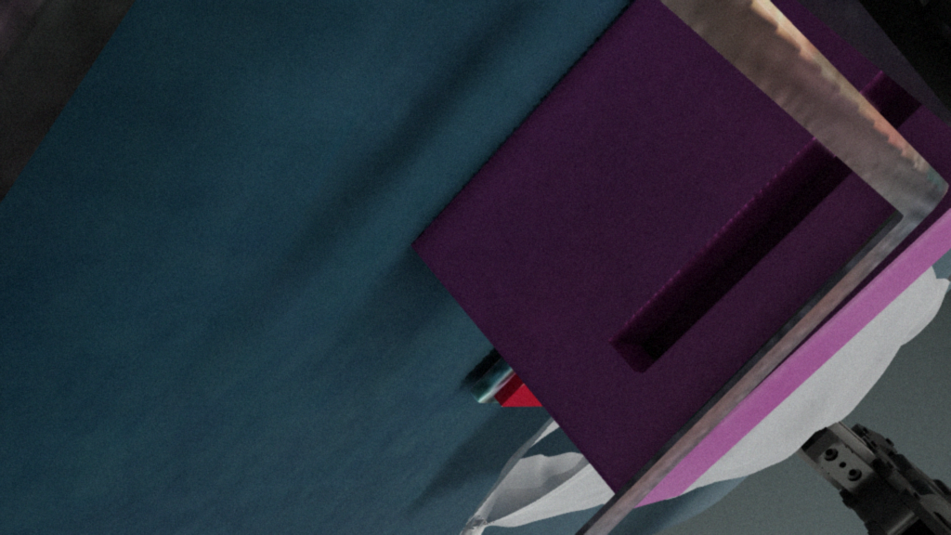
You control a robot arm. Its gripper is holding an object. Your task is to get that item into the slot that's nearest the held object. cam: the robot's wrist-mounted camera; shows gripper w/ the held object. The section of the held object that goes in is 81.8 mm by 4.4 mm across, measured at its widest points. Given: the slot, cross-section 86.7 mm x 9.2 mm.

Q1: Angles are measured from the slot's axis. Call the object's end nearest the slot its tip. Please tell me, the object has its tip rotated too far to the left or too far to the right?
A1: Too far to the right.

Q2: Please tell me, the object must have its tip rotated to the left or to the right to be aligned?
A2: To the left.

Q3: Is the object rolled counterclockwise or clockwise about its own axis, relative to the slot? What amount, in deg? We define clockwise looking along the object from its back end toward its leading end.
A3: 1.2 degrees counterclockwise

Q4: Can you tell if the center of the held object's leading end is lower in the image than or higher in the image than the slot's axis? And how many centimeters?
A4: 3.4 cm lower

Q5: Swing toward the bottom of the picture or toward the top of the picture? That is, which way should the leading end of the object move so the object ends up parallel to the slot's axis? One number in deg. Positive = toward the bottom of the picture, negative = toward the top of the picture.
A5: -3.4

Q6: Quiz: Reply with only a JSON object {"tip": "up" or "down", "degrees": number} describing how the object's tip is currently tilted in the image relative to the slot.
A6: {"tip": "down", "degrees": 3.4}
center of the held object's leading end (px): (742, 384)
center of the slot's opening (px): (795, 190)
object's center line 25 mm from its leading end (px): (670, 371)
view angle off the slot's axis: 14.6 degrees
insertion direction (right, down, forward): [0.45, 0.11, 0.89]
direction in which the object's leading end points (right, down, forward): [0.58, 0.16, 0.80]
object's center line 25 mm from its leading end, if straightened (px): (698, 382)
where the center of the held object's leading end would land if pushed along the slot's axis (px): (779, 386)
